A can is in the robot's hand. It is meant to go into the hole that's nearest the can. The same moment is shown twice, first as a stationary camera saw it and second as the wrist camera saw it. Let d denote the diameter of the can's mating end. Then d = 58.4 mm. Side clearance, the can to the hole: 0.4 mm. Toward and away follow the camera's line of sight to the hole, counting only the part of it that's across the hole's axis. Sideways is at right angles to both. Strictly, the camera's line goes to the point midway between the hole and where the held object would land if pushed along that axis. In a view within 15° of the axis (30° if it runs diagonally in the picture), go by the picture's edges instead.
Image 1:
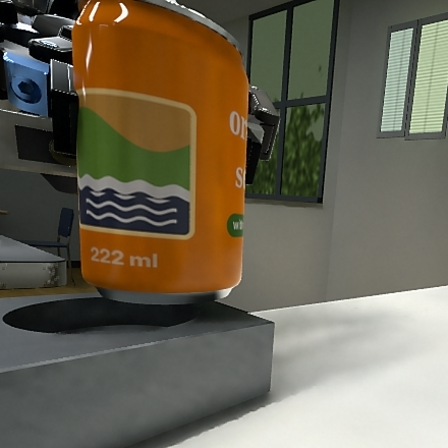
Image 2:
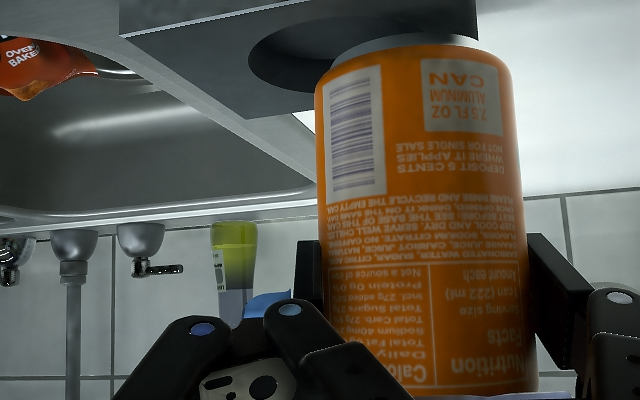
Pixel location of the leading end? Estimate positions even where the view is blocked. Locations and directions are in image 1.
(169, 292)
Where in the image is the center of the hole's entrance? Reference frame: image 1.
(114, 312)
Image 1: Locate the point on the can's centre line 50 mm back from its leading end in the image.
(169, 176)
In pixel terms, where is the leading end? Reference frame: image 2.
(409, 66)
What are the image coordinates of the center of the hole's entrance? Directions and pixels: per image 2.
(341, 61)
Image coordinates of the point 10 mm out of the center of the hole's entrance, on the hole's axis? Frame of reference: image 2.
(343, 90)
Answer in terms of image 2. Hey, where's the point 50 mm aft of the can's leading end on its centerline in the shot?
(418, 230)
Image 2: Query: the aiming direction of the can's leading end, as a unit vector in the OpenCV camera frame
[-0.03, -0.99, 0.16]
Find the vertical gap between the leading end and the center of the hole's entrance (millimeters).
6.0 mm
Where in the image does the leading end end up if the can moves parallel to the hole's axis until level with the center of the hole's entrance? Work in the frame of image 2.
(407, 47)
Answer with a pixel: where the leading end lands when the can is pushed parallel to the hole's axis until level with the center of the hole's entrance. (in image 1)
(169, 305)
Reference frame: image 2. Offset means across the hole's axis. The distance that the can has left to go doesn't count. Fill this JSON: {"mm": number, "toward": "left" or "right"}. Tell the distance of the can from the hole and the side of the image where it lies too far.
{"mm": 20.9, "toward": "right"}
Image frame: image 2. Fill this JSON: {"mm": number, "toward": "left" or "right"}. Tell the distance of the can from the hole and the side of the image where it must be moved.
{"mm": 20.9, "toward": "left"}
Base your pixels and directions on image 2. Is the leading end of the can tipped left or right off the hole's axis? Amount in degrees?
right, 1°
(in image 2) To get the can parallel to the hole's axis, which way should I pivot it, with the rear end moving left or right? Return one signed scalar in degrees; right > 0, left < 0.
1
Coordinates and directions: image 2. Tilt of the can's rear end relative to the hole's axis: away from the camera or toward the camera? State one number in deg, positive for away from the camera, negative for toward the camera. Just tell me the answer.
0
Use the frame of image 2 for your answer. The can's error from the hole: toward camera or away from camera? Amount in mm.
Toward camera, 5.2 mm.
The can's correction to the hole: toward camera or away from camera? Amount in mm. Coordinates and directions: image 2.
Away from camera, 5.2 mm.
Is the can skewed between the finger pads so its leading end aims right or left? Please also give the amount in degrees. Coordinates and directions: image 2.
0°
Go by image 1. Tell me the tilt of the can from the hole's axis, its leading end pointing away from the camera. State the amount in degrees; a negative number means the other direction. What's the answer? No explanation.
1
